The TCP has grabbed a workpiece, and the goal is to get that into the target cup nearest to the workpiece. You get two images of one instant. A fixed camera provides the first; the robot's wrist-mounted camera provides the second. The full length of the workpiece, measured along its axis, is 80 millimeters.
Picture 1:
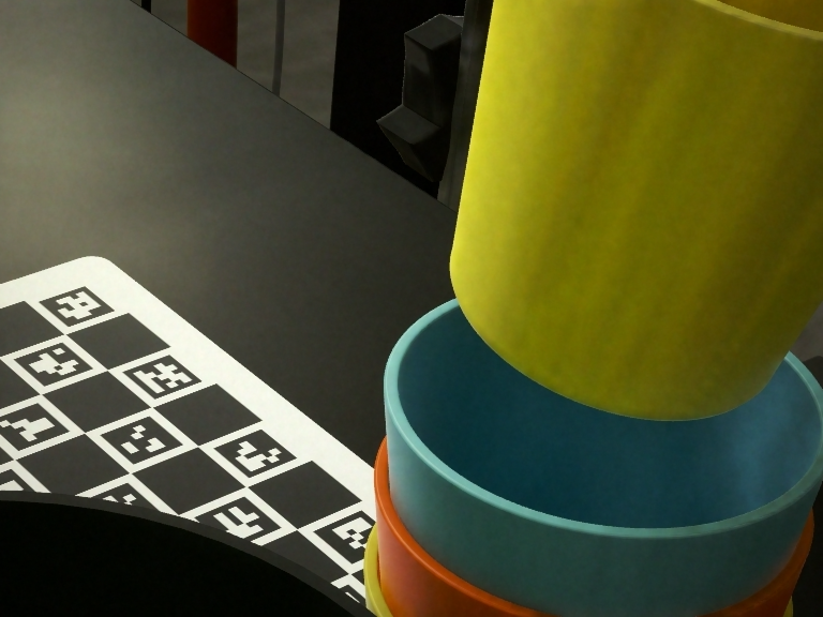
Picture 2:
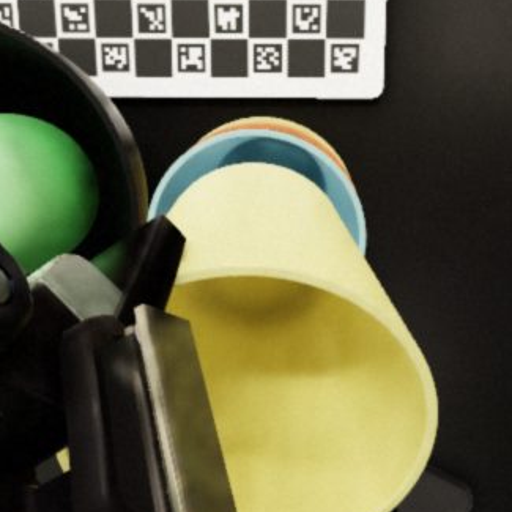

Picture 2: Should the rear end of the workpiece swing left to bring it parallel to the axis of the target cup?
yes
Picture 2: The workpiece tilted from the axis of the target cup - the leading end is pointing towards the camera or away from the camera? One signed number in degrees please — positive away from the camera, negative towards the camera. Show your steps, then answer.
If it were straight, the workpiece would be seen about 18° from end-on
It's seen about 28° from end-on
Its rear end leans 28 - 18 = 10° away from the camera, so its leading end points towards the camera
Final answer: -10
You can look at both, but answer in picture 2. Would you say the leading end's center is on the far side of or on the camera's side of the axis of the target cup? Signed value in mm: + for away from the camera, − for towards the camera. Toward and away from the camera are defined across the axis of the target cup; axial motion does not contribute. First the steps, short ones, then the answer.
Picture 2: leading end at (254, 243), target cup at (255, 239)
Picture 1: leading end at (611, 311), target cup at (609, 396)
Let g be the gap along the axis, d the offset away from picture 2's camera, and s the offset to the right in picture 2
s ≈ 0.0 mm
In picture 2 it looks 1.6 mm out along the axis: 0.31 g + 0.95 d = 1.6
In picture 1 it looks 14.4 mm out along the axis: 0.83 g - 0.47 d + 0.3 s = 14.4
Solving: g = 15.4 mm, d = -3.4 mm
Final answer: -3.4
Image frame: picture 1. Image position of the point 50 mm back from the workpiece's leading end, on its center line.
(707, 68)
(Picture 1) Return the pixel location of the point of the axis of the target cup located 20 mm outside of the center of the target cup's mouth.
(624, 298)
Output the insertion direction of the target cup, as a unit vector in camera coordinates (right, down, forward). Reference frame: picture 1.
[-0.08, 0.84, 0.53]
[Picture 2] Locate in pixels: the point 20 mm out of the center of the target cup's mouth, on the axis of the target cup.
(250, 257)
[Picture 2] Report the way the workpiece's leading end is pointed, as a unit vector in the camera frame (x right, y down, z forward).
[-0.03, -0.38, 0.93]
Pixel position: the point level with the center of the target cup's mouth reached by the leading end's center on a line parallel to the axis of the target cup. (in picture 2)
(258, 230)
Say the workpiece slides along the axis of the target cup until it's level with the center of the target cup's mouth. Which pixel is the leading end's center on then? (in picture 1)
(600, 386)
